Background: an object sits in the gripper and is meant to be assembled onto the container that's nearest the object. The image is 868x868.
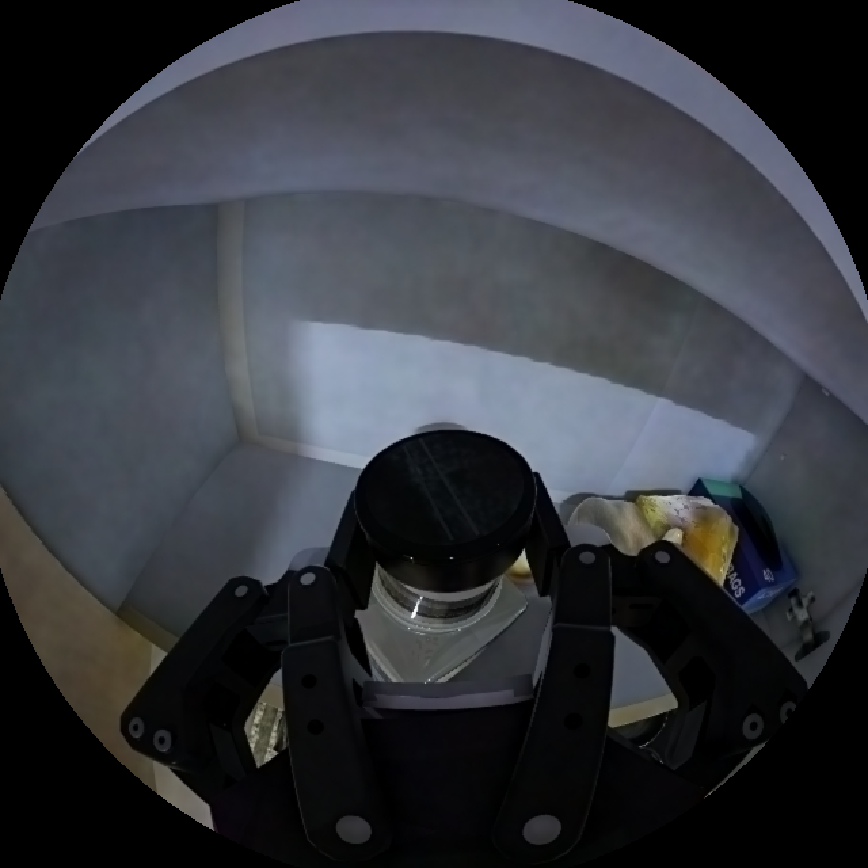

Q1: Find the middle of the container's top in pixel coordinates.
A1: (443, 545)
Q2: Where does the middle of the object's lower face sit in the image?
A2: (447, 521)
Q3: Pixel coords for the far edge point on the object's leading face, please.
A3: (463, 468)
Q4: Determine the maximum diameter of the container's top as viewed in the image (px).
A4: 132 px
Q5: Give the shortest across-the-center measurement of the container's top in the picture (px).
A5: 106 px
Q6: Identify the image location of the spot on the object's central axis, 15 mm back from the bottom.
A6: (444, 490)
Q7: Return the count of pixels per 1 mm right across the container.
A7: 2.7
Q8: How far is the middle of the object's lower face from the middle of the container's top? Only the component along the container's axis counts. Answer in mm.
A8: 13.6 mm
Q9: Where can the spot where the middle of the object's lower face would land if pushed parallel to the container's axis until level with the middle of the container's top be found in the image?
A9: (440, 543)
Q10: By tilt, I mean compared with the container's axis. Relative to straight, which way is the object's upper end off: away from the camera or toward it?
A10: Its upper end is off toward the camera.
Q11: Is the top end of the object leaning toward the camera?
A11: Yes
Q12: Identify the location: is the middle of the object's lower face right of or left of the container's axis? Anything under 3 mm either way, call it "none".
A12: none
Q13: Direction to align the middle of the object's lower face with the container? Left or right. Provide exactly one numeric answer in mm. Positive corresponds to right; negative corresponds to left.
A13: 1.4
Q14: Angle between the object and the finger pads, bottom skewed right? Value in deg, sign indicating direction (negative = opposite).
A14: -2.0
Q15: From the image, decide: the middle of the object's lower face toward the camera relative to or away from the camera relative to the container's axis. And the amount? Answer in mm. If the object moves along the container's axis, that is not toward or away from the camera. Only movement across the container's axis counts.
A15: Away, 0.3 mm
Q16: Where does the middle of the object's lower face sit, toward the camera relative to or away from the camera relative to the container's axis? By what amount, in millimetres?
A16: Away, 0.3 mm
